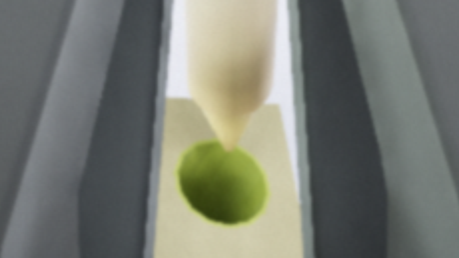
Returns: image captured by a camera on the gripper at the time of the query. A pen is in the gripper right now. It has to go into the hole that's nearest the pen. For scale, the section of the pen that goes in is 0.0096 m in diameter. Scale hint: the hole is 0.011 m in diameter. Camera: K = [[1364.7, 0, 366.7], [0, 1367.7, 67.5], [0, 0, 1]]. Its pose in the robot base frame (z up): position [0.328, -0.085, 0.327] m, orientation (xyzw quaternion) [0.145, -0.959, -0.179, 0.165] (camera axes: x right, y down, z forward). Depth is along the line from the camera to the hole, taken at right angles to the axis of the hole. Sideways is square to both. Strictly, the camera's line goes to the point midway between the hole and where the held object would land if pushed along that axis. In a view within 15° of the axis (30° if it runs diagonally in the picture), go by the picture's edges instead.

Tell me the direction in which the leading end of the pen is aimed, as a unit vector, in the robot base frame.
[-0.35, 0.80, -0.49]

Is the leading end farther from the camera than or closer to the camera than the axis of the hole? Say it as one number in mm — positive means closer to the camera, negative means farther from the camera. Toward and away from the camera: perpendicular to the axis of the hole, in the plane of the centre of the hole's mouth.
-3.8

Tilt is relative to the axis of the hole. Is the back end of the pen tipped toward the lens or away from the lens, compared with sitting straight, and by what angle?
Toward the lens, 10°

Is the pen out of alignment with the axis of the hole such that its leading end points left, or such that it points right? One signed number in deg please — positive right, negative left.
18

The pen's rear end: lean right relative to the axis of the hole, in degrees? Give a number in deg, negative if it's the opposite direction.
-18

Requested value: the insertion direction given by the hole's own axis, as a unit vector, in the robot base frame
[0.00, 0.84, -0.54]
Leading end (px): [229, 147]
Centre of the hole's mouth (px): [223, 182]
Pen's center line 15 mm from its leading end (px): [230, 72]
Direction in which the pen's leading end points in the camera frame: [-0.09, 0.59, 0.80]
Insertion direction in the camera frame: [-0.43, 0.54, 0.72]
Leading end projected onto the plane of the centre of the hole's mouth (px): [225, 152]
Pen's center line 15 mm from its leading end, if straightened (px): [277, 79]
